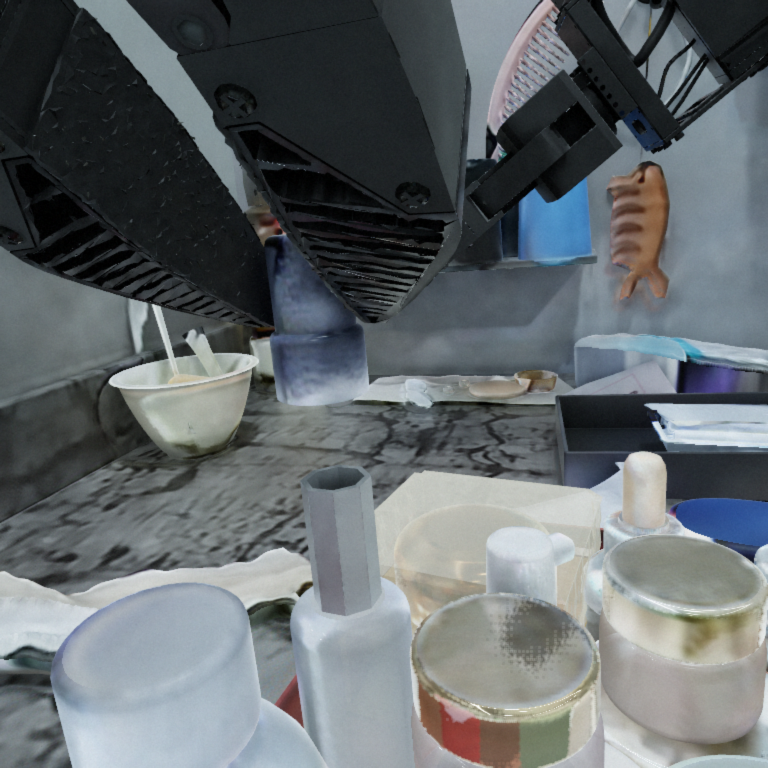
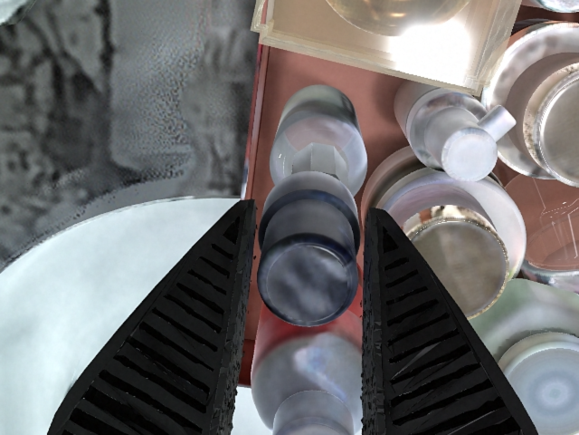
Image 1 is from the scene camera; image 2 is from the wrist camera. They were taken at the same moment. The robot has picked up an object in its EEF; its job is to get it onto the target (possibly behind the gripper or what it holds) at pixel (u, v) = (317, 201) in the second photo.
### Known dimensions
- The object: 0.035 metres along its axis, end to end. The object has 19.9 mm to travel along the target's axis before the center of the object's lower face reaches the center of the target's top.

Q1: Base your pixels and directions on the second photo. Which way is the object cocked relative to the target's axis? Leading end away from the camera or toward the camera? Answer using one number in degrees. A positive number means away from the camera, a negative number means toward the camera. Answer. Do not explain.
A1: -1
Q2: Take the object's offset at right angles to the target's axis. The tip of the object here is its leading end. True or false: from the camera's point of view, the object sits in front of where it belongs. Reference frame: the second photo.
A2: True
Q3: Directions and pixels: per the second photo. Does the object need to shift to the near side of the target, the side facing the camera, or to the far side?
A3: far
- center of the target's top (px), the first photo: (335, 478)
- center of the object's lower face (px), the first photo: (323, 391)
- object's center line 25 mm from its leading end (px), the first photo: (311, 281)
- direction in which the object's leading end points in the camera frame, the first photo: [0.08, 0.96, 0.26]
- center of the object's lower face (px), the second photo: (310, 216)
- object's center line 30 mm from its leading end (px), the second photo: (307, 272)
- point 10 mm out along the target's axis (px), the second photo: (317, 214)
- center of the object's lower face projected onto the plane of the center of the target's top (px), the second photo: (311, 190)
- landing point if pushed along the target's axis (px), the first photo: (332, 473)
